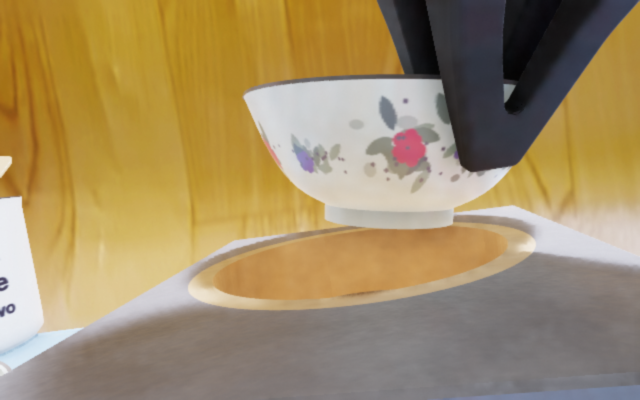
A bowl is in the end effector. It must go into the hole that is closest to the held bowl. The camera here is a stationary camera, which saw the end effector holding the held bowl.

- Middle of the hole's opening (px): [356, 253]
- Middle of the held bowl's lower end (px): [387, 219]
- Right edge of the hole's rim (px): [501, 235]
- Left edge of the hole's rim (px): [219, 271]
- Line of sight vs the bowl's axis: 82.5°
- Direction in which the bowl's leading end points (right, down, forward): [-0.02, 1.00, 0.09]
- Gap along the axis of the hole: 5.6 mm
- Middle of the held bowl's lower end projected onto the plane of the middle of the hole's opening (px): [389, 236]
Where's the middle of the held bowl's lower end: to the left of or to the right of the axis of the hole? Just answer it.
Right
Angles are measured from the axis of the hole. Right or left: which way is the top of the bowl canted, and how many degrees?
Right, 9.5 degrees
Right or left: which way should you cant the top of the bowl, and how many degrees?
Left, 9.5 degrees
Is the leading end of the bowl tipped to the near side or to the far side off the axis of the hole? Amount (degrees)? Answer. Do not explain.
0.0°
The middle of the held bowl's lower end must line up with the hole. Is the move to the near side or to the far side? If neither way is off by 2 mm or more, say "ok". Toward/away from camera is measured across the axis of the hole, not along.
Near side
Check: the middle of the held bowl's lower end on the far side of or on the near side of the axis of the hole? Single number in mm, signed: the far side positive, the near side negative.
20.0
